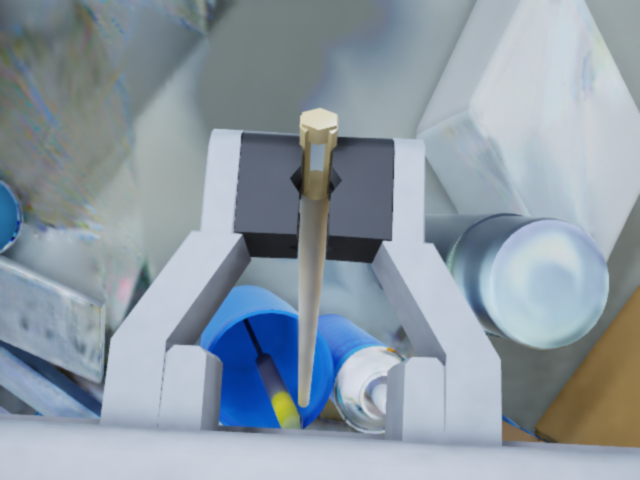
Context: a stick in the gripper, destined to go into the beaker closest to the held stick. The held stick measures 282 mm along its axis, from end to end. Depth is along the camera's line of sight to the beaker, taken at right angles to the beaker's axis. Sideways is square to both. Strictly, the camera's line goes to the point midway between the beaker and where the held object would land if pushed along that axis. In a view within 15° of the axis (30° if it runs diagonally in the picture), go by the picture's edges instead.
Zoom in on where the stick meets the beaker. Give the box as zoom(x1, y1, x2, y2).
zoom(100, 160, 420, 480)
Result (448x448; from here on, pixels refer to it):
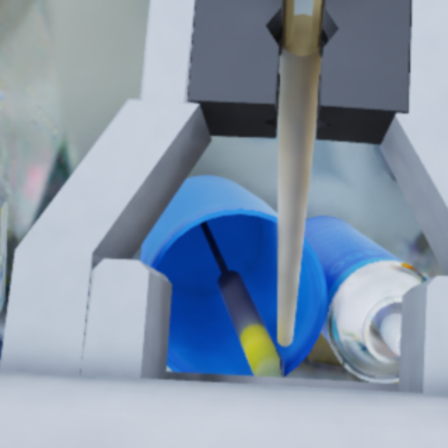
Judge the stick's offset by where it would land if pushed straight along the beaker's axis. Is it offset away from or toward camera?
Away
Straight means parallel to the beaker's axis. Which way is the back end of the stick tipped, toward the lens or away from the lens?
Toward the lens
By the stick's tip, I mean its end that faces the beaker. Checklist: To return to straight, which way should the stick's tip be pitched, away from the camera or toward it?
The tip should be pitched 25° toward the camera.
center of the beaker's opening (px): x=236, y=301
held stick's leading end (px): x=285, y=338
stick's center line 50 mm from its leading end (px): x=286, y=316
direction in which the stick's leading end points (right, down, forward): [-0.03, 0.37, 0.93]
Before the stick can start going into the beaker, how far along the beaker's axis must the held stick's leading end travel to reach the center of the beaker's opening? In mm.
Can't tell exactly when looking along the axis: probably 0 to 34 mm. A side view would settle it.
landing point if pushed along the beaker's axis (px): x=275, y=323
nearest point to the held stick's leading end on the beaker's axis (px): x=243, y=315
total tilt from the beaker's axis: 25°
